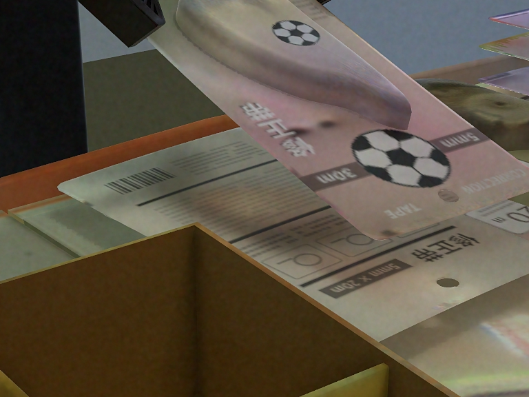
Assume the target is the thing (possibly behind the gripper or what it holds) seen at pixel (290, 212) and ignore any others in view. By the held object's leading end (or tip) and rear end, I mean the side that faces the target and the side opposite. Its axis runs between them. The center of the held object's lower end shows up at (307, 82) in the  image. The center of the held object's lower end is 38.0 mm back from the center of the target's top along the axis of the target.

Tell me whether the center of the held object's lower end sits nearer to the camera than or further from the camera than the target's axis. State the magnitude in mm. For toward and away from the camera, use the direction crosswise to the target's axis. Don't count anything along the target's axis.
27.7 mm further
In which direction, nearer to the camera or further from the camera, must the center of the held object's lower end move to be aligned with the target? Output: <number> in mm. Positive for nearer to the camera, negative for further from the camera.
+27.7
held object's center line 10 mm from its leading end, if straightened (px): (307, 54)
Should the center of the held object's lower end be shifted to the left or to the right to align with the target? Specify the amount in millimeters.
5.1 mm left
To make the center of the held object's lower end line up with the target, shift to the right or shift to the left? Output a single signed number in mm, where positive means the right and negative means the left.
-5.1
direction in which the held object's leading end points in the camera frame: [-0.18, 0.77, 0.61]
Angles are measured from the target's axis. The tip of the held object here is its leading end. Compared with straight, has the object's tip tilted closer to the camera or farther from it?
Farther from the camera.
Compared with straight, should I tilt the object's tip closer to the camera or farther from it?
Closer to the camera.
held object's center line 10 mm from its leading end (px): (312, 58)
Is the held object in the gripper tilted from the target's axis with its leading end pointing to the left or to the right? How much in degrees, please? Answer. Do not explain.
11° left
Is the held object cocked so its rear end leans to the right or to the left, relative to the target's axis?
right
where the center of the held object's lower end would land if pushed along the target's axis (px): (305, 182)
